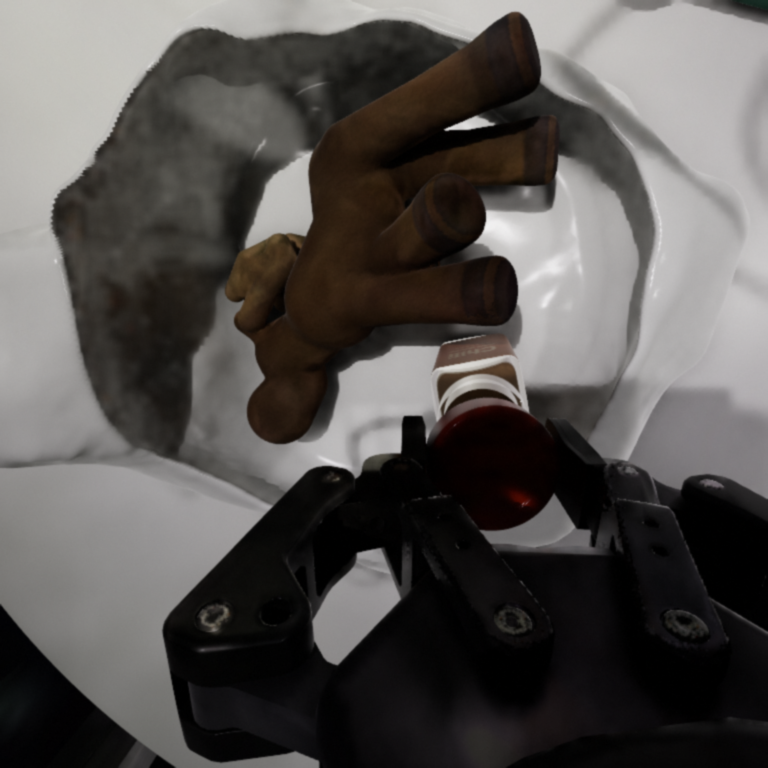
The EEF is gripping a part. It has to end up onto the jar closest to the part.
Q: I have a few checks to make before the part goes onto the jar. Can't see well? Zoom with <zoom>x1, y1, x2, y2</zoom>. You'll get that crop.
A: <zoom>340, 320, 560, 540</zoom>
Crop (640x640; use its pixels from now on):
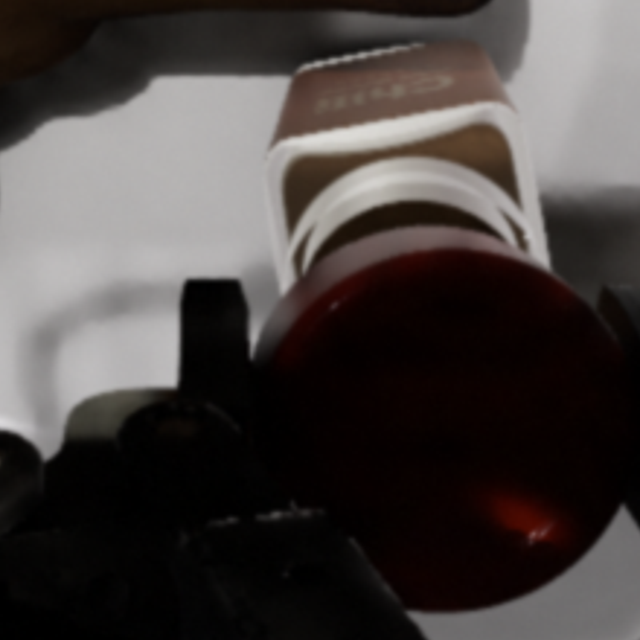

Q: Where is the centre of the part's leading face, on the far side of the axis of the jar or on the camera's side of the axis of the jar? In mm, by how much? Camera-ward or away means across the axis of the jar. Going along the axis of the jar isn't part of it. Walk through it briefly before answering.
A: Leading end at (423, 397), jar at (413, 308)
Gap along the axis ≈ 26.8 mm
Pushed straight on, it lands at (416, 321)
Its miss has a component of 13.0 px away from the camera
Scale that way ≈ 6.52 px/mm
Offset = 13.0 / 6.52 = 2.0 mm
Answer: Far side, 2.0 mm

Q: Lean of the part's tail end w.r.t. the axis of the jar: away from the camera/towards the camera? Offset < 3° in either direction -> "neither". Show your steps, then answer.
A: Leading end at (423, 397)
10 mm back along its center line: (439, 424)
If it were straight, that would be at (425, 433)
The difference has a component of 7.7 px towards the camera
At about 7.84 px/mm, that's 7.7 / 7.84 = 1.0 mm
Its tail end leans asin(1.0 / 10) = 6° that way, so its leading end points away from the camera
Answer: Towards

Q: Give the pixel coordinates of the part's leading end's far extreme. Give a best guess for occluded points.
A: (439, 565)

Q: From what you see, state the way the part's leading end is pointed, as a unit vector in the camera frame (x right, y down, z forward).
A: [0.04, -0.15, 0.99]

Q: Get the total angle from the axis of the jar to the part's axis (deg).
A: 11°
